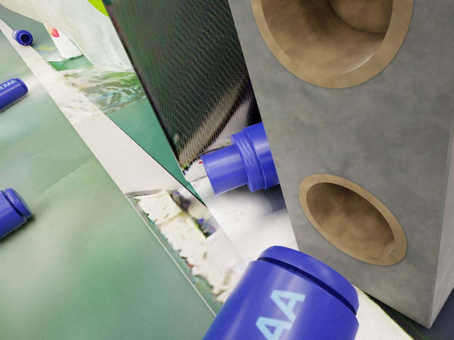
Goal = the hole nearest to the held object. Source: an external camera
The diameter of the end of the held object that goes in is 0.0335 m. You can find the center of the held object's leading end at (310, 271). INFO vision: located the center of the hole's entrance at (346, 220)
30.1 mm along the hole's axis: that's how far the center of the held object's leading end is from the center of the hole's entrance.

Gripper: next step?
Swing the held object's back end 13.1° left and 3.9° closer to the camera, pivoting on its leading end. Shift the held object 1.7 mm left and 15.2 mm farther from the camera. Then push it straight in.
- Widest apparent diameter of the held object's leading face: 105 px
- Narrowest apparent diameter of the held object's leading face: 30 px
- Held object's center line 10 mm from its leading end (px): (295, 303)
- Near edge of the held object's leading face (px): (323, 258)
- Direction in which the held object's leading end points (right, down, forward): [0.52, -0.74, 0.42]
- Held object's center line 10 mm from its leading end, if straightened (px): (288, 297)
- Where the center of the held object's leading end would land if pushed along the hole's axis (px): (366, 204)
